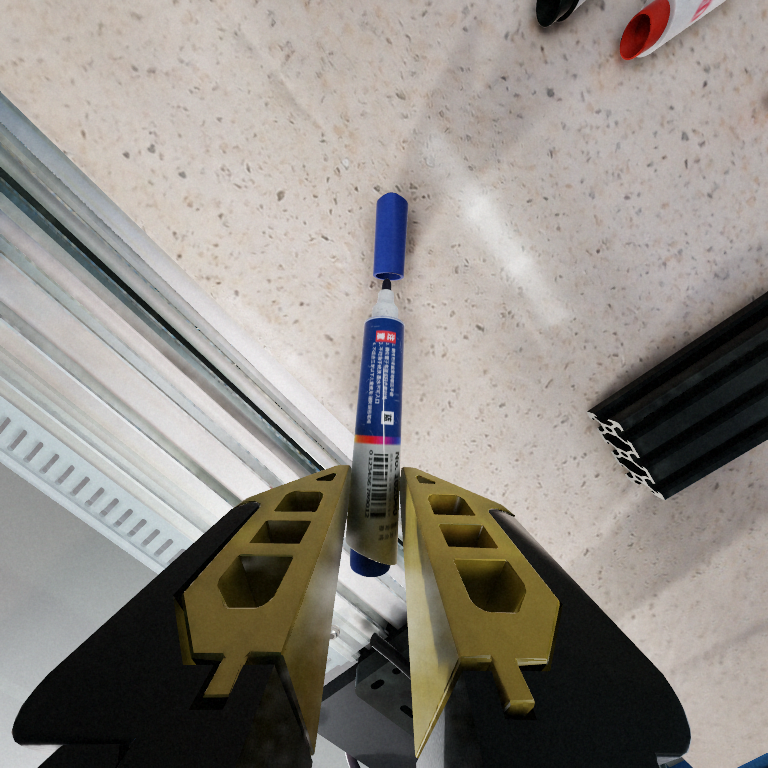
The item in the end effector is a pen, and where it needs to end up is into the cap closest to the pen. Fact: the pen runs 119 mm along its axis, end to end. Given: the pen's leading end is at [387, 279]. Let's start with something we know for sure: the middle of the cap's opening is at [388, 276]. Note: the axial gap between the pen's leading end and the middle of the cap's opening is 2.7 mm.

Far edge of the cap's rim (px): [388, 279]
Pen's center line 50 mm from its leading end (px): [381, 381]
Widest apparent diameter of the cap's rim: 25 px
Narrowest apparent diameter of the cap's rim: 7 px
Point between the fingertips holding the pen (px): [375, 476]
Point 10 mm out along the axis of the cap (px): [387, 297]
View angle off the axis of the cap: 76 degrees
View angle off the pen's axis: 54 degrees
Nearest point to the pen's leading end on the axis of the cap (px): [388, 282]
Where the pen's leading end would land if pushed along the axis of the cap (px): [387, 273]
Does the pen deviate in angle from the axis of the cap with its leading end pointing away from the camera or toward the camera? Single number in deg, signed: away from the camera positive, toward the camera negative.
23
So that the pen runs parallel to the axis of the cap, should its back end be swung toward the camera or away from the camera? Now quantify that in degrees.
Away, 23 degrees
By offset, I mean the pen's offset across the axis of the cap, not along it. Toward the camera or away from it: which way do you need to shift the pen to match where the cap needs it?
Away
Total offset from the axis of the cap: 6.5 mm
